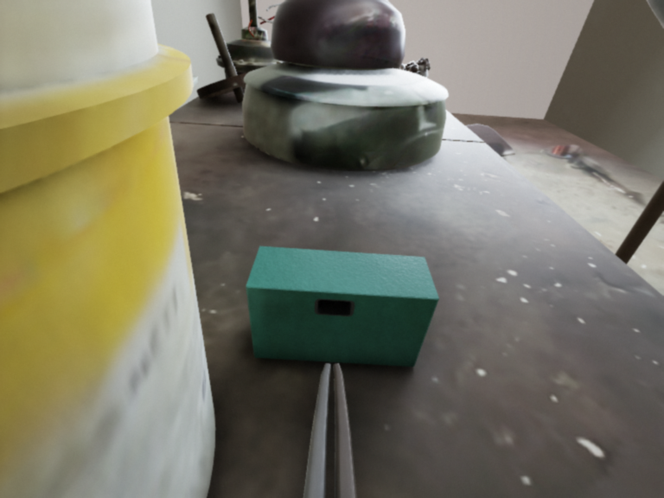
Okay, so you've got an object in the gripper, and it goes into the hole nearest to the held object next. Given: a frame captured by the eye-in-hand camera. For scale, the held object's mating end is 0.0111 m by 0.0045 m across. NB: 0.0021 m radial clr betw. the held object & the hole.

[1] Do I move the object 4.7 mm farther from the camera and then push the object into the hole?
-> No. That move goes the wrong way. Turn the object 3° clockwise, as seen from its tail end. Shift the object 4.7 mm closer to the camera. Then guide it straight in.
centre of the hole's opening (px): x=334, y=307
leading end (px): x=332, y=364
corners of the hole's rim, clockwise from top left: x=317, y=299, x=352, y=301, x=350, y=315, x=316, y=313
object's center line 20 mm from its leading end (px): x=331, y=417
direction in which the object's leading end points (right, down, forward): [0.01, -0.60, 0.80]
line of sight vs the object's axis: 57°
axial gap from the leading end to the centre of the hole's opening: 25.2 mm
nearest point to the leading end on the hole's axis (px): x=333, y=357
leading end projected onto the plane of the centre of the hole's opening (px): x=333, y=315
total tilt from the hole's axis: 1°
